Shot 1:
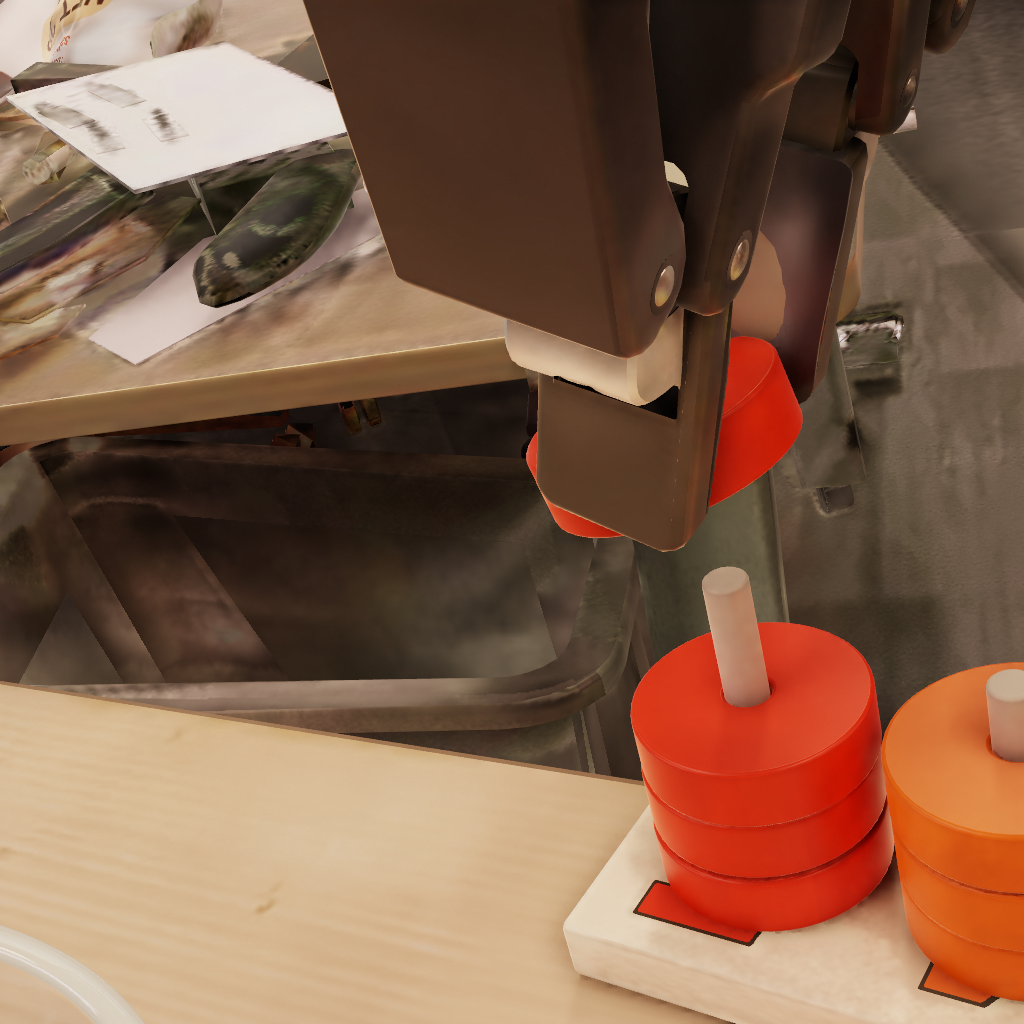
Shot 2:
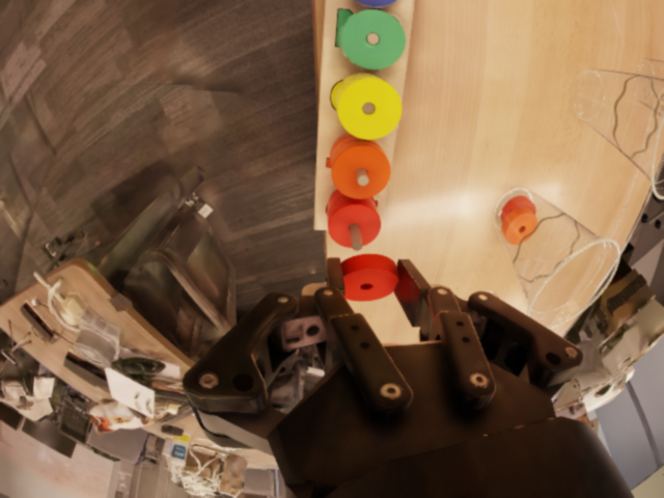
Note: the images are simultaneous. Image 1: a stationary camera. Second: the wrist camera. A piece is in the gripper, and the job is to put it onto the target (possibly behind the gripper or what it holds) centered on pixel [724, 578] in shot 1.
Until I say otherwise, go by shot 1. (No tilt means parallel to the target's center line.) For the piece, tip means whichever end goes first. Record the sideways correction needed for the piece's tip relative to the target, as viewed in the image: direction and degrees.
Left, 12°

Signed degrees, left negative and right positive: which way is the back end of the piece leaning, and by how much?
-12°

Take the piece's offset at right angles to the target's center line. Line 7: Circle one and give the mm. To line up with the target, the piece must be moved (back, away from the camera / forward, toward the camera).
Back, away from the camera, 1.3 mm

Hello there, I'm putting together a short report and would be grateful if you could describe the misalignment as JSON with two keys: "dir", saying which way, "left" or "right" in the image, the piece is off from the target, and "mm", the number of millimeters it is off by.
{"dir": "left", "mm": 3.4}

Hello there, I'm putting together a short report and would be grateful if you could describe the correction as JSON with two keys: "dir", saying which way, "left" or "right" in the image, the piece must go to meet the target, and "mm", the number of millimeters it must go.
{"dir": "right", "mm": 3.4}

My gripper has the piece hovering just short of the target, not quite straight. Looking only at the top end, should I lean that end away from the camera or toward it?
Toward the camera.
